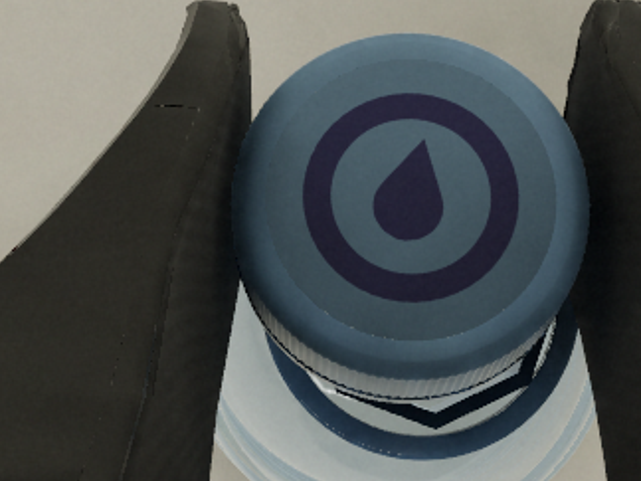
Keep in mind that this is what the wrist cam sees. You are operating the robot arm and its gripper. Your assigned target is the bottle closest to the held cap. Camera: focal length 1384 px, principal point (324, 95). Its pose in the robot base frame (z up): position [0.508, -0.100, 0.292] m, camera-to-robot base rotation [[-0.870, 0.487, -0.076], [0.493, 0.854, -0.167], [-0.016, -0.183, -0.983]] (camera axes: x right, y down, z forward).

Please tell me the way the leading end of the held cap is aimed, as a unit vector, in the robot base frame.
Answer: [0.08, 0.13, -0.99]
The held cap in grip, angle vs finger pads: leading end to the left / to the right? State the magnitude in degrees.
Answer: 0°
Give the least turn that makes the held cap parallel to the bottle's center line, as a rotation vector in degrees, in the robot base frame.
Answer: [-8, 5, 0]
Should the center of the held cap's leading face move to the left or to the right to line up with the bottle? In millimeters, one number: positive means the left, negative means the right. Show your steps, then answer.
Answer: Leading end at (403, 232), bottle at (427, 290)
Gap along the axis ≈ 3.2 mm
Pushed straight on, it lands at (402, 235)
Its miss has a component of 24.1 px to the left
Scale that way ≈ 10.53 px/mm
Offset = 24.1 / 10.53 = 2.3 mm
Final answer: -2.3
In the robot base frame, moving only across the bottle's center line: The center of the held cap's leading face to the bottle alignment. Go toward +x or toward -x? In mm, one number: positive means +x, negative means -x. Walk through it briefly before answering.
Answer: Move to the right ≈ 2.3 mm, along [-0.87, 0.49, 0.00]
Move toward the bottom of the picture ≈ 5.2 mm, along [0.49, 0.87, 0.00]
x: 2.3 × -0.87 + 5.2 × 0.49 = 0.5 mm
Final answer: 0.5
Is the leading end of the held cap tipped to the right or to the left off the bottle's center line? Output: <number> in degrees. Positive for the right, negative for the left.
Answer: 0
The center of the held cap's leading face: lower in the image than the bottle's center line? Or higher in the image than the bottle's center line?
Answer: higher
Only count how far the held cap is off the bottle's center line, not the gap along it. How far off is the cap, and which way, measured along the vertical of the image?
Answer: 5.2 mm toward the top
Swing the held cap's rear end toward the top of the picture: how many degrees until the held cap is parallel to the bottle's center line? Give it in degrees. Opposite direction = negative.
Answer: -9
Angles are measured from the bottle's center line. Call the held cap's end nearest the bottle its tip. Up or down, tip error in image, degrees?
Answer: Down 9°
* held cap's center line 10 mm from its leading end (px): (408, 205)
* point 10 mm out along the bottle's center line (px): (433, 285)
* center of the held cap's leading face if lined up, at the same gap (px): (429, 289)
